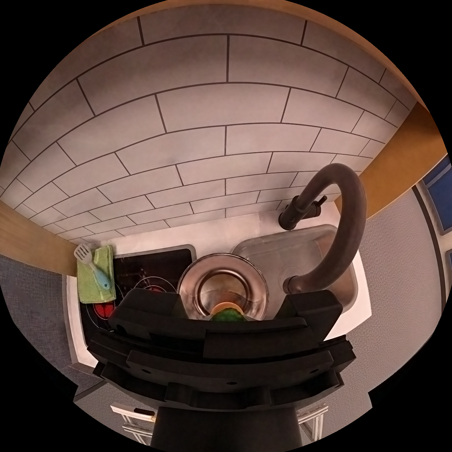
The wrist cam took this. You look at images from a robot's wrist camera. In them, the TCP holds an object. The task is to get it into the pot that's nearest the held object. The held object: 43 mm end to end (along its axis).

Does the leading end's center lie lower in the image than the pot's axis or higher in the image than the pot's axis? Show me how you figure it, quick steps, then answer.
Leading end at (227, 317), pot at (222, 297)
Gap along the axis ≈ 18.7 mm
Pushed straight in, it lands at (226, 314)
Its miss has a component of 17.0 px down in the image
Scale that way ≈ 0.77 px/mm
Offset = 17.0 / 0.77 = 22.1 mm
=> lower
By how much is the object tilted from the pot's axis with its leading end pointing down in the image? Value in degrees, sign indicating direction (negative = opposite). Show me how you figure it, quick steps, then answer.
Leading end at (227, 317)
20 mm back along its center line: (227, 320)
If it were straight, that would be at (227, 320)
The difference has a component of 0.3 px up in the image
At about 0.92 px/mm, that's 0.3 / 0.92 = 0.3 mm
Its rear end leans asin(0.3 / 20) = 1° that way, so its leading end points down in the image
=> 1
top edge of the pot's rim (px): (222, 253)
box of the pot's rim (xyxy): [177, 254, 266, 339]
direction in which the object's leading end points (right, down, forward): [0.01, 0.39, 0.92]
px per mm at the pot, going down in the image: 0.8
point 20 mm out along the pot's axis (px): (222, 298)
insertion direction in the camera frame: [-0.01, 0.38, 0.93]
